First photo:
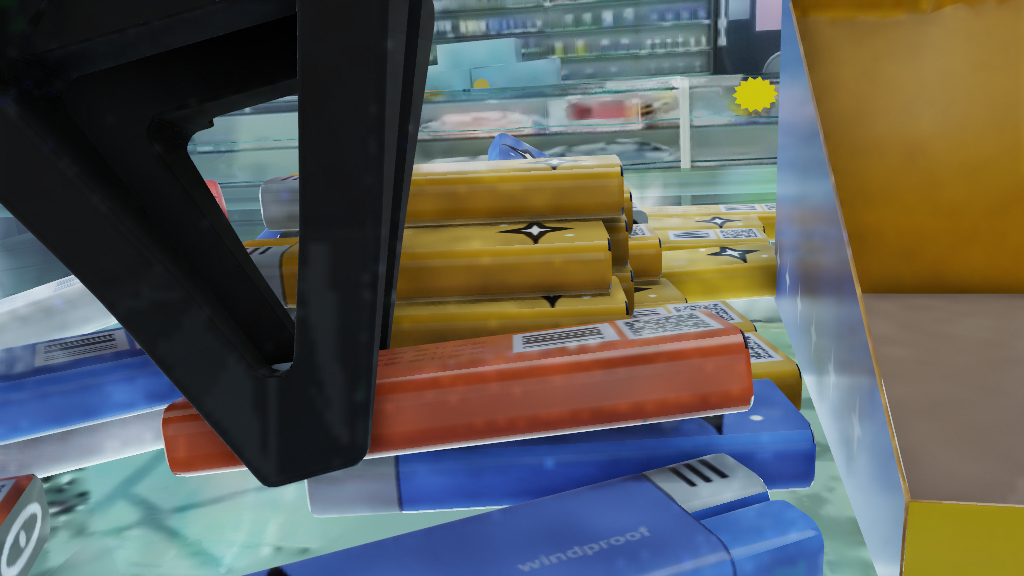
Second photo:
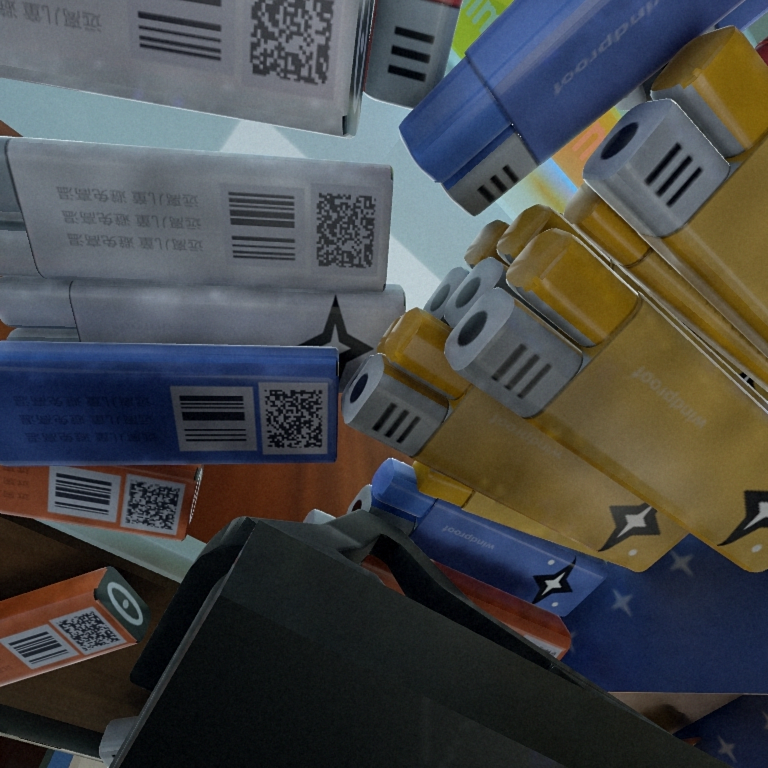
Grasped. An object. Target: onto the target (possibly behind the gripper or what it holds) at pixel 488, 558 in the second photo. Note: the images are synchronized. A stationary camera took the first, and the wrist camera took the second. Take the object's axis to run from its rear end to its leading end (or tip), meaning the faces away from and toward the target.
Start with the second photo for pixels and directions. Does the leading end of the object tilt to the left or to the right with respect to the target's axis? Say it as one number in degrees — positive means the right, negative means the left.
-4
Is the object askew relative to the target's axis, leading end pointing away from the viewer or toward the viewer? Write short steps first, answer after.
If it were straight, the object would be seen about 52° from end-on
It's seen about 43° from end-on
Its rear end leans 52 - 43 = 9° toward the viewer, so its leading end points away from the viewer
Answer: Away
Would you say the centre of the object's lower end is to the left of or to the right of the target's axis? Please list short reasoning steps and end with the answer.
Leading end at (421, 593), target at (488, 558)
Gap along the axis ≈ 5.3 mm
Pushed straight on, it lands at (418, 578)
Its miss has a component of 73.2 px to the left
Scale that way ≈ 3.4 px/mm
Offset = 73.2 / 3.4 = 21.5 mm
Answer: Left
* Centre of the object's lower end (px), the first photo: (464, 427)
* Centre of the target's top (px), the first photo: (554, 412)
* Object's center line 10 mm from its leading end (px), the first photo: (455, 363)
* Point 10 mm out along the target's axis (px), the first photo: (551, 358)
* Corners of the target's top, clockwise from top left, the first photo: (329, 399), (770, 374), (818, 427), (299, 457)
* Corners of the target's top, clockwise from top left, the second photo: (392, 477), (612, 574), (563, 620), (346, 538)
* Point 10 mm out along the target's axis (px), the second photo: (499, 586)
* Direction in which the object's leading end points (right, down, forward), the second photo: [-0.12, -0.29, 0.95]
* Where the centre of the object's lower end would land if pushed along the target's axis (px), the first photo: (466, 459)
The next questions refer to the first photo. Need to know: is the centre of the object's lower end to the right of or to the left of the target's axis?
Left
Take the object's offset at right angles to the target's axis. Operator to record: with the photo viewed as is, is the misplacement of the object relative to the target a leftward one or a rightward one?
Leftward
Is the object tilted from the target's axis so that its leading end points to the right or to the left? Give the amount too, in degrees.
Right, 4°
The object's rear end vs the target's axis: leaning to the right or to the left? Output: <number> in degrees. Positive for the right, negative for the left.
-4
